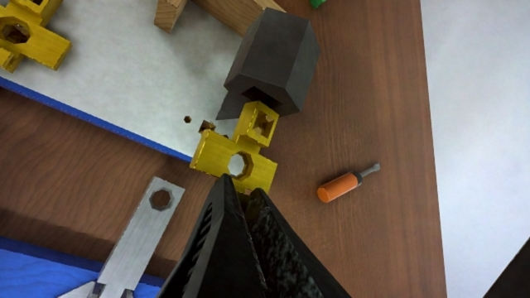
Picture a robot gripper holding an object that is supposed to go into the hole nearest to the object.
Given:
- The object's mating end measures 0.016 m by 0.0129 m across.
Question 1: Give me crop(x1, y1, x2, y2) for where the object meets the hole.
crop(180, 60, 340, 220)
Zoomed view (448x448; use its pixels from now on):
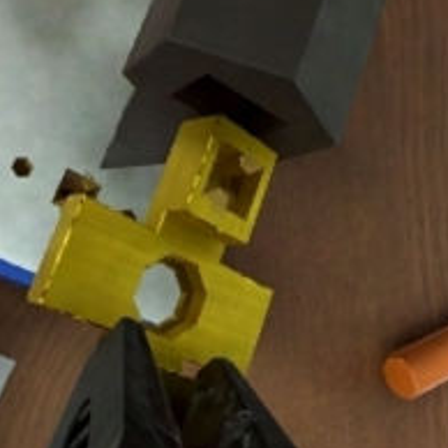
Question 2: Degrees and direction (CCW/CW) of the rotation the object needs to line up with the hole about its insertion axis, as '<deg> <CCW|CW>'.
10 CCW
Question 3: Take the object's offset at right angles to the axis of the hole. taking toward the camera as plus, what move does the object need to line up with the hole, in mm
+5 mm
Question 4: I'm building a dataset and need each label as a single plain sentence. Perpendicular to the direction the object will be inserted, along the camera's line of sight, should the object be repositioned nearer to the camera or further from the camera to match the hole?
It should be repositioned nearer to the camera.
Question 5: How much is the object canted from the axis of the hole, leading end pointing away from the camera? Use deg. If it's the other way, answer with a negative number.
-1
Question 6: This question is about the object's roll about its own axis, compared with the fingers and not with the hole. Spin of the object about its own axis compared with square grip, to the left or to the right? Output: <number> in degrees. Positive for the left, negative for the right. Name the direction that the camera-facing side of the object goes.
-11
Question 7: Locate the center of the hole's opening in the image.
[228, 110]
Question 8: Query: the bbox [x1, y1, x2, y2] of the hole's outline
[169, 73, 290, 140]
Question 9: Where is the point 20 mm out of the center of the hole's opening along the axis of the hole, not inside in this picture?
[193, 202]
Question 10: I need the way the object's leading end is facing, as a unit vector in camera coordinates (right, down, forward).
[0.32, -0.92, 0.22]
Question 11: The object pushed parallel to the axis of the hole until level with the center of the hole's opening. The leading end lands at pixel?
[235, 122]
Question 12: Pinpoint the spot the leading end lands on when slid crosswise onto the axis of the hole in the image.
[223, 125]
